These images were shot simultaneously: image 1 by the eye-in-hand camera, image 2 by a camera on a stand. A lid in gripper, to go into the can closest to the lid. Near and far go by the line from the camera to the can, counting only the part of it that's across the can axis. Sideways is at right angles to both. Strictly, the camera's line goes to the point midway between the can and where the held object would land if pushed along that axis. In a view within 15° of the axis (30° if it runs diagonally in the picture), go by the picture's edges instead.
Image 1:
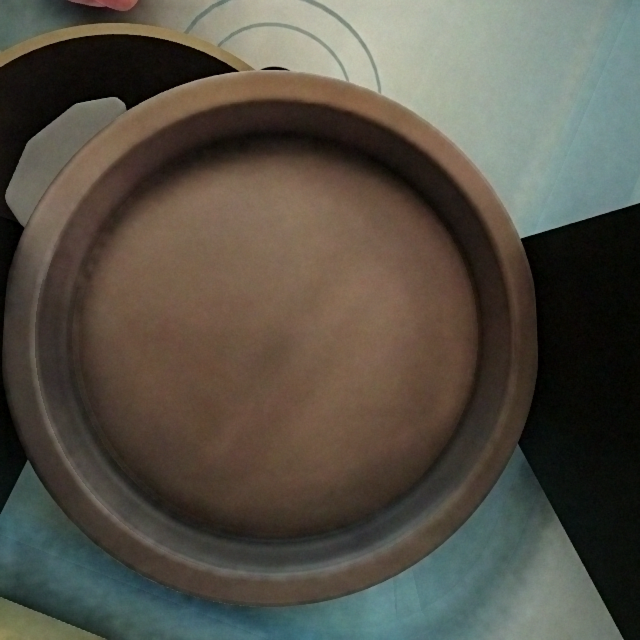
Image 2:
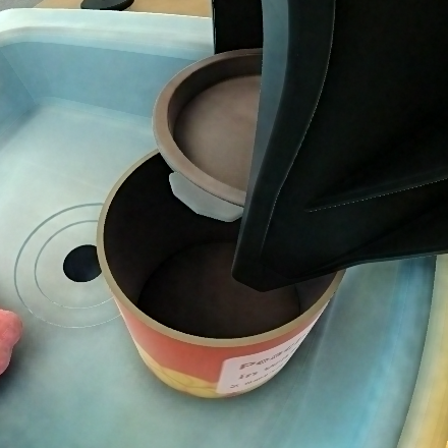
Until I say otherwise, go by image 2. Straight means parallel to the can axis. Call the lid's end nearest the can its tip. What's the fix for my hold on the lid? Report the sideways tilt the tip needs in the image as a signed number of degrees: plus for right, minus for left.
2°
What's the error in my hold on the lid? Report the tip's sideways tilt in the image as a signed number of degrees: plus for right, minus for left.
-2°
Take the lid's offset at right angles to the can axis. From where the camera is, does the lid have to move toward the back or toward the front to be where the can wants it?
front
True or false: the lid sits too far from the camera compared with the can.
True
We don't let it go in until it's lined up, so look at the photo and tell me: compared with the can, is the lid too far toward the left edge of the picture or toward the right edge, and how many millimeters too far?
Toward the right edge, 10.9 mm
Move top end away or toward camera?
toward
